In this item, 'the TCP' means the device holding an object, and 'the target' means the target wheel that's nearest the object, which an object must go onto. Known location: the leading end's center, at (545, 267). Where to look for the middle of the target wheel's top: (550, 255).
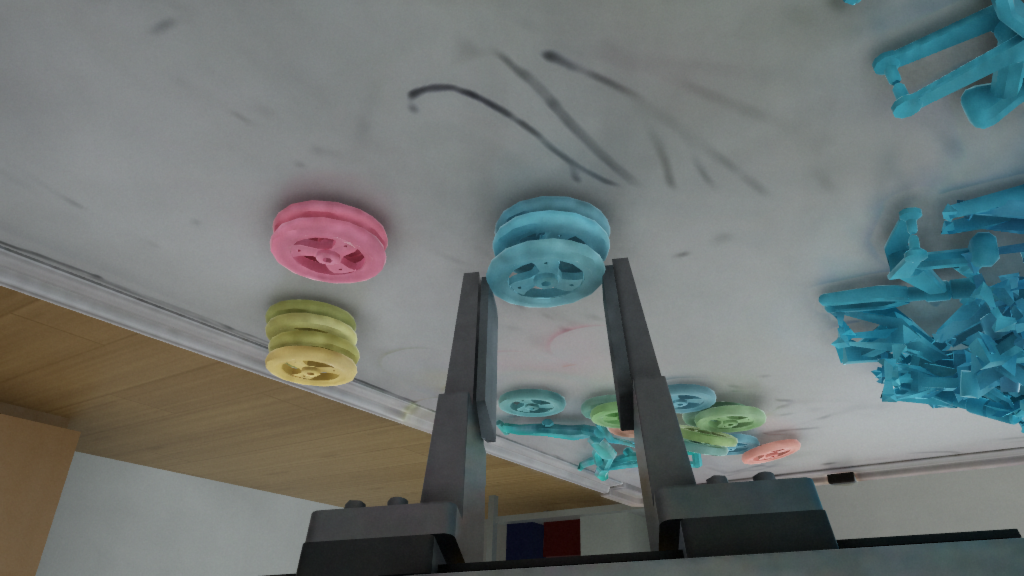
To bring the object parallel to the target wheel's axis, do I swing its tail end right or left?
Left
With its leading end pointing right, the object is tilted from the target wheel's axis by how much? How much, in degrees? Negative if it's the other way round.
-4
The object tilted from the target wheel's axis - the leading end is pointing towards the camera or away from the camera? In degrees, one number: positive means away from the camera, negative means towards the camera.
1
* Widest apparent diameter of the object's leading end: 116 px
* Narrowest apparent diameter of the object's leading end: 59 px
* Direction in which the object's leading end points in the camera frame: [-0.04, -0.87, 0.49]
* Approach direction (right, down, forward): [0.03, -0.89, 0.46]
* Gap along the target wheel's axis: 3 mm
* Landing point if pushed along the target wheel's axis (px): (545, 256)
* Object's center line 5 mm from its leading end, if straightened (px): (544, 284)
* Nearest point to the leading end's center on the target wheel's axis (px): (550, 265)
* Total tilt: 4 degrees
